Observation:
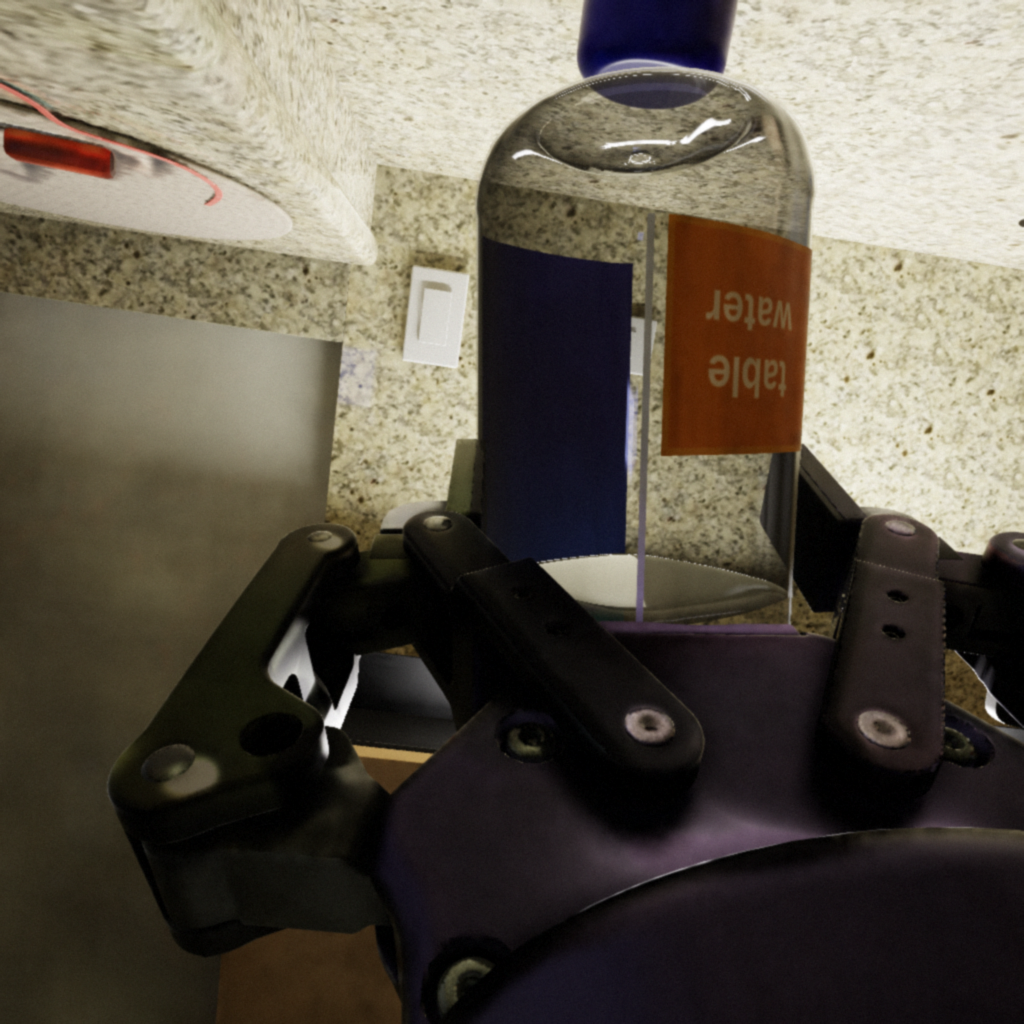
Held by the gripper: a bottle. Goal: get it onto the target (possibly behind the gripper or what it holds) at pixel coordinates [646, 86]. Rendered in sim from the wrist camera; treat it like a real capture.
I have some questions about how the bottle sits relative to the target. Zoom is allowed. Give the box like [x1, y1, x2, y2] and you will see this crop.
[340, 0, 970, 630]
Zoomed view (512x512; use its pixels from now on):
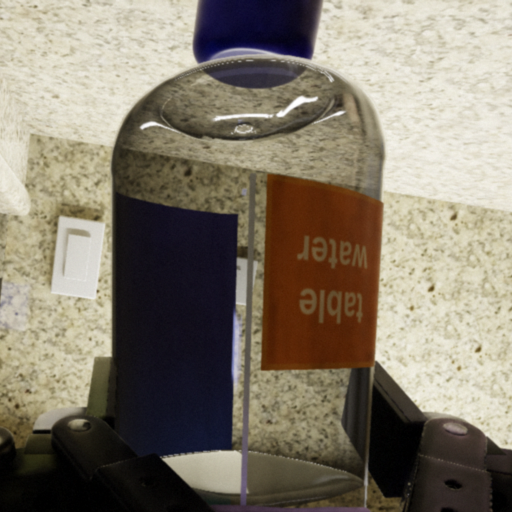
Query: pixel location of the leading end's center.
(245, 103)
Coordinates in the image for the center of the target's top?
(248, 70)
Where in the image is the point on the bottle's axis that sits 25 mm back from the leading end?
(242, 204)
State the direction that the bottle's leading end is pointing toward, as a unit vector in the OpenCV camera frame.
[0.01, -0.99, -0.13]
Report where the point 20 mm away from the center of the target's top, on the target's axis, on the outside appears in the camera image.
(235, 152)
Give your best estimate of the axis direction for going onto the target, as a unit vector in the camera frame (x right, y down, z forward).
[0.14, -0.98, -0.17]
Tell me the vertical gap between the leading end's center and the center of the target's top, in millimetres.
8.0 mm
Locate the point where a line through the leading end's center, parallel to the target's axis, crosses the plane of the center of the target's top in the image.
(250, 70)
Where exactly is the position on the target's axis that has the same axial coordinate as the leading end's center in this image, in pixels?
(243, 103)
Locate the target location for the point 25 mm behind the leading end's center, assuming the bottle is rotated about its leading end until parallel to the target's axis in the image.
(228, 204)
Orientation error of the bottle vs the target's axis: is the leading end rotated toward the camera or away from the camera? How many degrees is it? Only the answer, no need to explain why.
Away, 1.2°
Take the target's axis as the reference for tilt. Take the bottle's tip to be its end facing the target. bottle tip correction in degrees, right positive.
7.9
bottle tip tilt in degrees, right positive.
-7.9
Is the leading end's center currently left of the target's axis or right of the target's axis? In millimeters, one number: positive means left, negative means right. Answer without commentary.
-0.4
